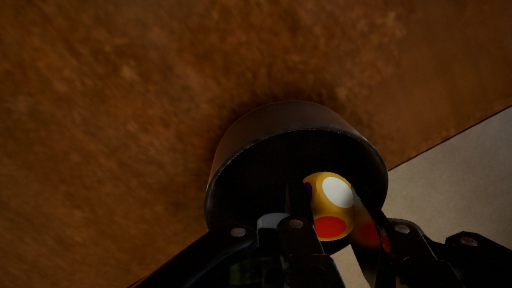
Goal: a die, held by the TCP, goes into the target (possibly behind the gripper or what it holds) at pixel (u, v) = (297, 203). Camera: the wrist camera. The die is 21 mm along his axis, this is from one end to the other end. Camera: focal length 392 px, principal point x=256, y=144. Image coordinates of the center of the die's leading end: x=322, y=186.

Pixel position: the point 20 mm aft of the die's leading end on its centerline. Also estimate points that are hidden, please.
x=327, y=224
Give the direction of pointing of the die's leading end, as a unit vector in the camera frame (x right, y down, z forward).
[0.03, -0.69, 0.73]
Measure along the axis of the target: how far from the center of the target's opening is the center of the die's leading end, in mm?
2.4 mm
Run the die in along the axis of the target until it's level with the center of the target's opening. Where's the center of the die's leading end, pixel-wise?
x=321, y=183
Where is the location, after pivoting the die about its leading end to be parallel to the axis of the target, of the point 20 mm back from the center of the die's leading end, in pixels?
x=335, y=217
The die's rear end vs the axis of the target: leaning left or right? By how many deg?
Left, 10°
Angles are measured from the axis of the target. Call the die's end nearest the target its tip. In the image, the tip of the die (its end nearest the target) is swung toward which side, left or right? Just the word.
right
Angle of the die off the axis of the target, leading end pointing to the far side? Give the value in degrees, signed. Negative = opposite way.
-9
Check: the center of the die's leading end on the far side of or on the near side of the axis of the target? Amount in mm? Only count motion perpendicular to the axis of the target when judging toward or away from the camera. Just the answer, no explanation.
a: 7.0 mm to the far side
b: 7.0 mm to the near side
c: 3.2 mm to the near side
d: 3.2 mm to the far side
b
